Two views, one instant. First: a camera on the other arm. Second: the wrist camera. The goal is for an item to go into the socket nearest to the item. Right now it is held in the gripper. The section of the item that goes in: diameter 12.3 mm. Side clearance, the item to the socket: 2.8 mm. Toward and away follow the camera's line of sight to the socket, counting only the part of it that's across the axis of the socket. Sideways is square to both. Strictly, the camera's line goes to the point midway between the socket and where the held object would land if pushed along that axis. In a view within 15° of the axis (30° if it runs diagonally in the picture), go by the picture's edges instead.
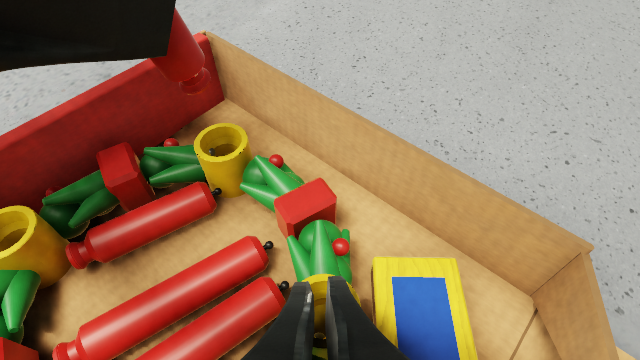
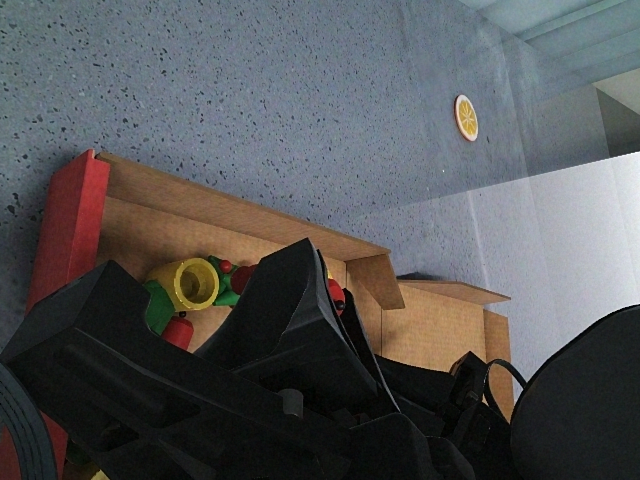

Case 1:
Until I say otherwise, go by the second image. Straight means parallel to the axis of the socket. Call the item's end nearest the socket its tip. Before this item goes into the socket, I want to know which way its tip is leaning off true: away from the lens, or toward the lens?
Away from the lens
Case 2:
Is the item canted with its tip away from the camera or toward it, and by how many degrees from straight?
Tip away from the camera, 5°
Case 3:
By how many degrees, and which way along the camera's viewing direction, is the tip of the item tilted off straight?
5° away from the camera
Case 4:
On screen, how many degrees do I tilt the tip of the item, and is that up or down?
13°, down
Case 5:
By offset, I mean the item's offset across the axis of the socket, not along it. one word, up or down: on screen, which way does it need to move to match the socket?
up
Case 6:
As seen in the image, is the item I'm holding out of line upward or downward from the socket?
downward
